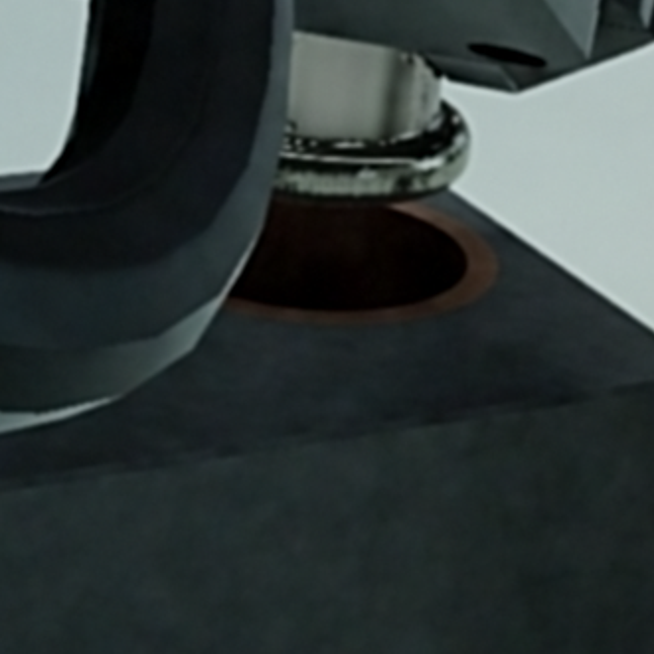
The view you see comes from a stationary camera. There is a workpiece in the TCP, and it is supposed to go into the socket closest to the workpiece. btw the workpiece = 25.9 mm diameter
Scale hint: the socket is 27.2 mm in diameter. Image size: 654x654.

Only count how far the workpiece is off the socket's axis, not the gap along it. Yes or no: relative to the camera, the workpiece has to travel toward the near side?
No
